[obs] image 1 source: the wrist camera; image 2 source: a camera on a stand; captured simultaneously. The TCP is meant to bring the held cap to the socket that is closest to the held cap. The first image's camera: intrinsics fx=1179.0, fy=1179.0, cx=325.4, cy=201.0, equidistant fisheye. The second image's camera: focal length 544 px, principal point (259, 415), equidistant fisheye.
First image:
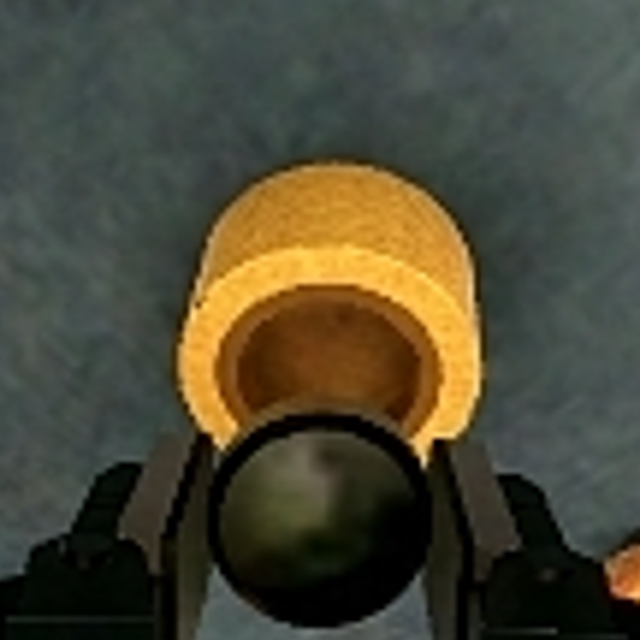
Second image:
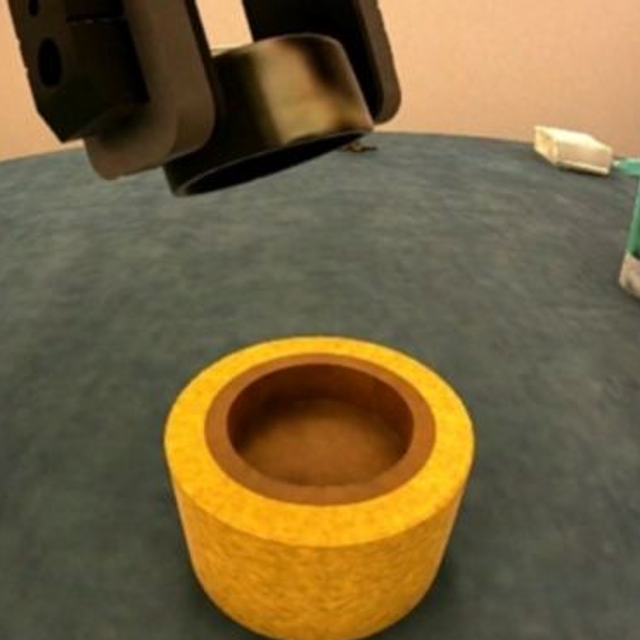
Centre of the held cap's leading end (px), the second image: (274, 166)
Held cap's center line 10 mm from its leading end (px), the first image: (317, 515)
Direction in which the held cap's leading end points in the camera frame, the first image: [0.02, -0.01, 1.00]
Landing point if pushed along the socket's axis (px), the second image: (283, 393)
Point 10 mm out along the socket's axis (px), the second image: (321, 368)
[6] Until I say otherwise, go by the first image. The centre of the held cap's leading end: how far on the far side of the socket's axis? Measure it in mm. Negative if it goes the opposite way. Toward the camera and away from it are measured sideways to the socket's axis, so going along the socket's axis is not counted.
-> -9.1
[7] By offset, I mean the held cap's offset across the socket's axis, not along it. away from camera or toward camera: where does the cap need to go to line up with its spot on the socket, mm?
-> away from camera, 9.1 mm
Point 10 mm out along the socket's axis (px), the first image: (325, 414)
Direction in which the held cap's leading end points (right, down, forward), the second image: [0.35, 0.89, 0.30]
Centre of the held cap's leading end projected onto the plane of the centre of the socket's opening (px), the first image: (334, 335)
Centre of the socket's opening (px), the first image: (328, 378)
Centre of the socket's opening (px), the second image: (320, 417)
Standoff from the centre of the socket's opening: 40.3 mm
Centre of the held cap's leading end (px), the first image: (319, 495)
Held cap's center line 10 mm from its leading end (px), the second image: (249, 104)
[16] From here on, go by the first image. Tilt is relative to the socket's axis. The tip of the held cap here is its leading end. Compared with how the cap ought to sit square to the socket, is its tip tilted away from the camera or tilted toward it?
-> Away from the camera
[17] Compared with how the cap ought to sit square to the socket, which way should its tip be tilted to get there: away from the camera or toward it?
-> Toward it
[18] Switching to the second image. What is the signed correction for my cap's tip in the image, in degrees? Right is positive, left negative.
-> -19.0°
